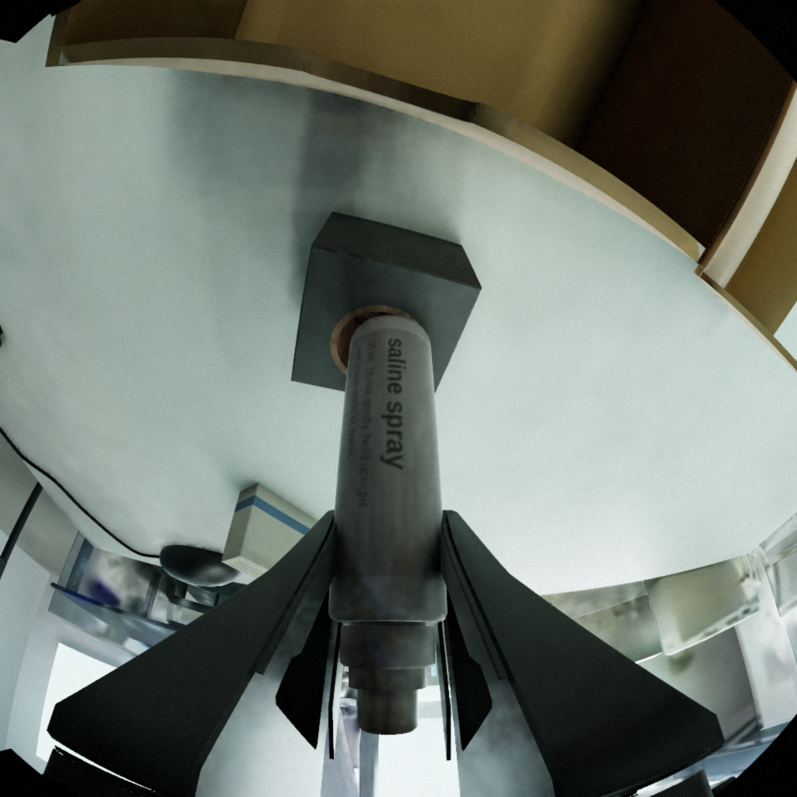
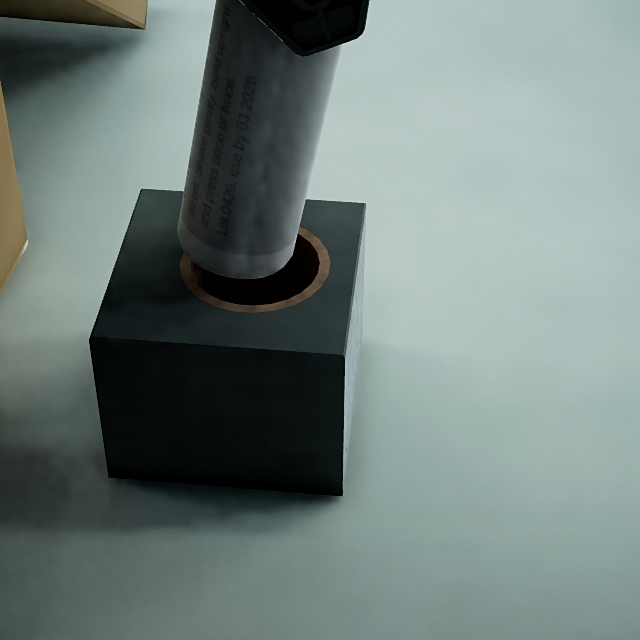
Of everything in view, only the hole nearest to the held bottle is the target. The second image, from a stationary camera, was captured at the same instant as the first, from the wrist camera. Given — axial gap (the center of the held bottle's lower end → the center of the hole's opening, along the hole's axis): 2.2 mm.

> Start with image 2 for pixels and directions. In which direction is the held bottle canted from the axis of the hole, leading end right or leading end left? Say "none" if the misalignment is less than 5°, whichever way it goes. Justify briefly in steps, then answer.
Leading end at (234, 246)
50 mm back along its center line: (272, 59)
If it were straight, that would be at (225, 58)
The difference has a component of 46.7 px right
At about 4.75 px/mm, that's 46.7 / 4.75 = 9.8 mm
Its rear end leans asin(9.8 / 50) = 11° that way, so its leading end points left
Final answer: Left
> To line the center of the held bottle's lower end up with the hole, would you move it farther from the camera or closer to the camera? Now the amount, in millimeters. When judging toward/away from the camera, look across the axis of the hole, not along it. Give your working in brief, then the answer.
Image 2: leading end at (234, 246), hole at (255, 263)
Image 1: leading end at (390, 341), hole at (378, 348)
Let g be the gap along the axis, d the offset away from image 2's camera, and s the offset to the right in image 2
s ≈ -4.6 mm
In image 2 it looks 4.2 mm out along the axis: 0.78 g + 0.63 d + 0.01 s = 4.2
In image 1 it looks 4.0 mm across the axis (right is positive): 1.0 d - 0.02 s = 4.0
Solving: g = 2.3 mm, d = 3.9 mm
Final answer: 3.9 mm closer
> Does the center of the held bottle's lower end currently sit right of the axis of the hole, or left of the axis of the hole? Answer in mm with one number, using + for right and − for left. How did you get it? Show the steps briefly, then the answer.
Leading end at (234, 246), hole at (255, 263)
Gap along the axis ≈ 2.2 mm
Pushed straight in, it lands at (234, 253)
Its miss has a component of 19.8 px left
Scale that way ≈ 4.29 px/mm
Offset = 19.8 / 4.29 = 4.6 mm
Final answer: -4.6
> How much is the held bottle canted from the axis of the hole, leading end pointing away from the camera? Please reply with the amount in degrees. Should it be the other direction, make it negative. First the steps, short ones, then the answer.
If it were straight, the held bottle would be seen about 52° from end-on
It's seen about 54° from end-on
Its rear end leans 54 - 52 = 2° farther from the camera, so its leading end points closer to the camera
Final answer: -2
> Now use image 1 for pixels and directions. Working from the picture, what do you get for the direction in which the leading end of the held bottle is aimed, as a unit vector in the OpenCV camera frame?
[0.00, -0.80, 0.60]
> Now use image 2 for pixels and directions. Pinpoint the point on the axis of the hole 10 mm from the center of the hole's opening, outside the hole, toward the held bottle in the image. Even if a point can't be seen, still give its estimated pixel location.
(253, 229)
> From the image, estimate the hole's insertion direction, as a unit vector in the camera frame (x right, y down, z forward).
[0.00, 0.75, 0.66]
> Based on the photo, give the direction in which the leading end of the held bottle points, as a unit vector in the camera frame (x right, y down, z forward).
[-0.20, 0.76, 0.62]
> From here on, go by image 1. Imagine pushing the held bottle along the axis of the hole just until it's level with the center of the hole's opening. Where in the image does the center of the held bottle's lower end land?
(390, 338)
